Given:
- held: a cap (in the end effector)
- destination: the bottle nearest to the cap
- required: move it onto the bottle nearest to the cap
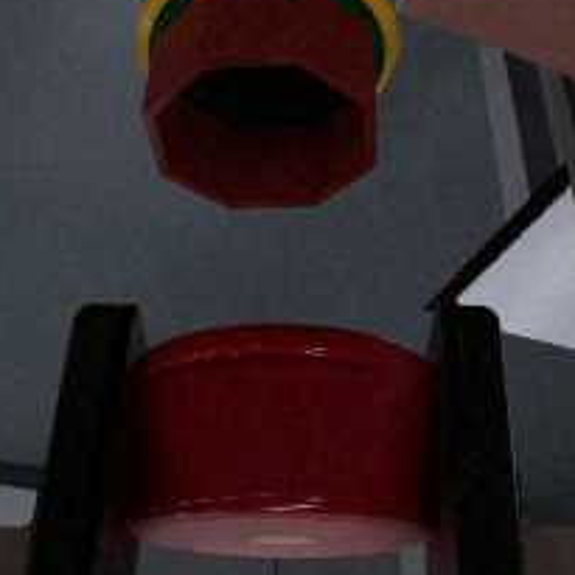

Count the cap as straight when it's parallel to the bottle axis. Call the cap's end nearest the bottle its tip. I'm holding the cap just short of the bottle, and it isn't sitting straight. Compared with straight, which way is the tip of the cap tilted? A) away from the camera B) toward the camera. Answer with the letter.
B
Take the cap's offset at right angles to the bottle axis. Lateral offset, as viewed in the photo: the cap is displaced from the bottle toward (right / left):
Right
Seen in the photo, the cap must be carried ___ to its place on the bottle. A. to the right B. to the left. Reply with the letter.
B
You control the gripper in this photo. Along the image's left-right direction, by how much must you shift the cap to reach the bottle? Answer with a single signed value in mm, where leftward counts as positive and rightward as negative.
+3.5 mm
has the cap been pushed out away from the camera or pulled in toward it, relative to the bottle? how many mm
pushed out away from the camera, 8.3 mm
